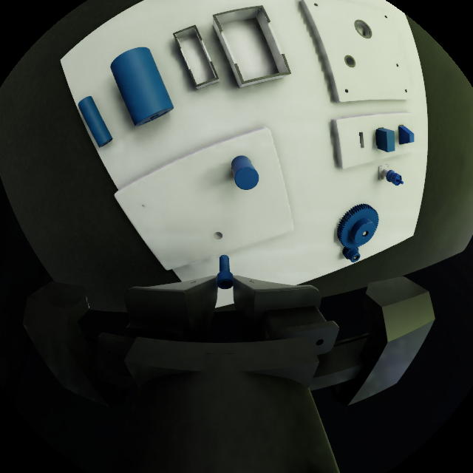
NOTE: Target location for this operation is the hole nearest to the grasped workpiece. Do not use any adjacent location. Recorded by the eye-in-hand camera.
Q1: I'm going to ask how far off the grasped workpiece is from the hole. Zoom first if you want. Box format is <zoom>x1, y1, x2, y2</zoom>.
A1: <zoom>180, 210, 280, 310</zoom>
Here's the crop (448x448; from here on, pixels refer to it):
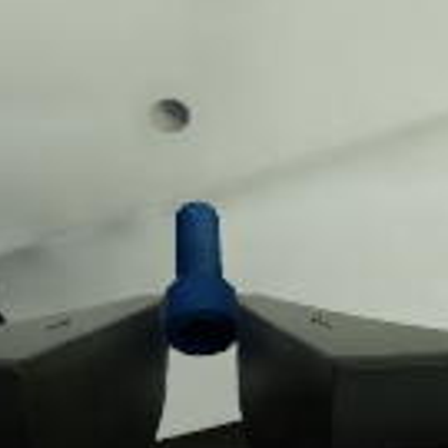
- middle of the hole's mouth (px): (169, 117)
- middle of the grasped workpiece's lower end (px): (197, 217)
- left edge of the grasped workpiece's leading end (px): (175, 218)
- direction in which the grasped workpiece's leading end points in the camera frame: [-0.07, -0.59, 0.81]
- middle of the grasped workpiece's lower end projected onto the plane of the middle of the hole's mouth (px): (192, 111)
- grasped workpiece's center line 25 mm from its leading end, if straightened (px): (202, 317)
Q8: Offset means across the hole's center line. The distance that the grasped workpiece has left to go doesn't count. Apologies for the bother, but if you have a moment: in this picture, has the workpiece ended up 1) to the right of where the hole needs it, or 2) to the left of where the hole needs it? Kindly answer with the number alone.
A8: 1
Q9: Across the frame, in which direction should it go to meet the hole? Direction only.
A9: left
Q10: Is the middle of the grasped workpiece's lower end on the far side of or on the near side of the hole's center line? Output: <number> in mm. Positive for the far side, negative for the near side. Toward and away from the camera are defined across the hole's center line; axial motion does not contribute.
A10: -1
